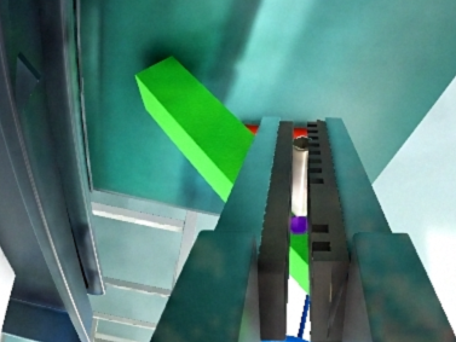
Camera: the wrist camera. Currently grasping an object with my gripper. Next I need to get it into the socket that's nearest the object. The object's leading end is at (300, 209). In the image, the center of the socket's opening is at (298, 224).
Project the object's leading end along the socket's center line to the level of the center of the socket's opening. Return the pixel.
(299, 240)
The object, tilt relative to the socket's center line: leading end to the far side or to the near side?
Near side
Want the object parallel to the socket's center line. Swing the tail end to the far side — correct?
No
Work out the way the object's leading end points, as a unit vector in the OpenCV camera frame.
[-0.01, 0.61, 0.79]
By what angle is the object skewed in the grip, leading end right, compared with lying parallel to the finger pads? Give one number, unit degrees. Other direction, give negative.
0
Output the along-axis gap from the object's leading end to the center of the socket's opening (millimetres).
14.5 mm
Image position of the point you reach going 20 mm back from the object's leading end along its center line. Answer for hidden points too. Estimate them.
(302, 147)
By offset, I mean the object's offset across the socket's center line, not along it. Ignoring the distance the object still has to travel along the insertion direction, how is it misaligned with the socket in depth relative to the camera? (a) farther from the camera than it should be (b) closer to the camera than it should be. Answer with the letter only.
b
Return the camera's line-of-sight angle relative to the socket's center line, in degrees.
31°
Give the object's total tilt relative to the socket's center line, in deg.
3°
